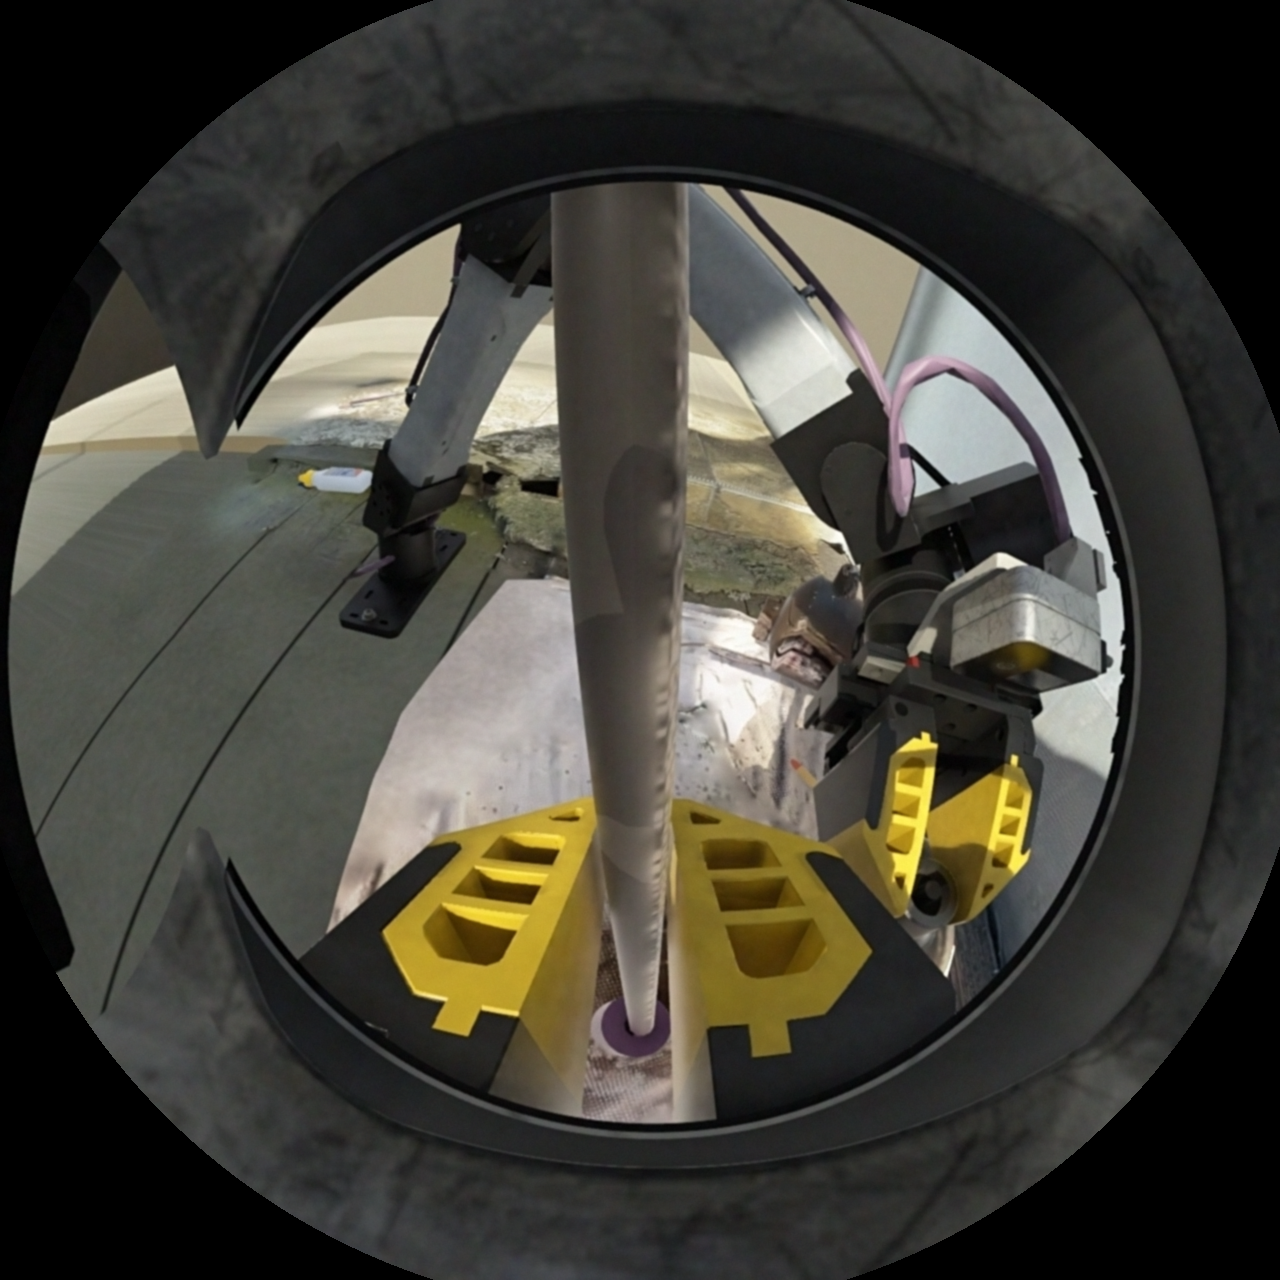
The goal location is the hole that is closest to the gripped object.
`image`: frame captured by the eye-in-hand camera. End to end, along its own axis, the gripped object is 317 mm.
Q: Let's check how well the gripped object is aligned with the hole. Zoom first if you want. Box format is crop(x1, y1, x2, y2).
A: crop(600, 960, 700, 1060)
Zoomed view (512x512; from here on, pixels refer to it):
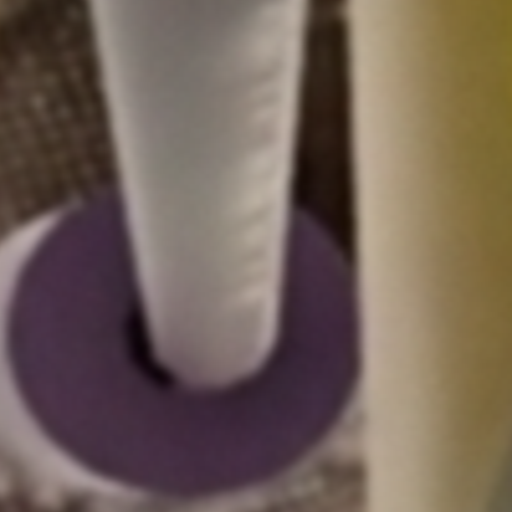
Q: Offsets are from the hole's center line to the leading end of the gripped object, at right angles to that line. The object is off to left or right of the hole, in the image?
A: Right
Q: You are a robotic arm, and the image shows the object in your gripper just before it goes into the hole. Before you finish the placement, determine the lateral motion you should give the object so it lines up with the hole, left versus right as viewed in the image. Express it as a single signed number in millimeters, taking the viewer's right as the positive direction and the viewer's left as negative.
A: -2 mm
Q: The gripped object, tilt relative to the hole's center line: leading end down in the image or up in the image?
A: down
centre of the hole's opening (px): [189, 334]
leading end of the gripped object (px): [210, 335]
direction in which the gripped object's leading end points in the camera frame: [0.00, 0.84, 0.54]
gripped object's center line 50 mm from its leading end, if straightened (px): [348, 310]
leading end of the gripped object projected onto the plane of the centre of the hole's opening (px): [207, 335]
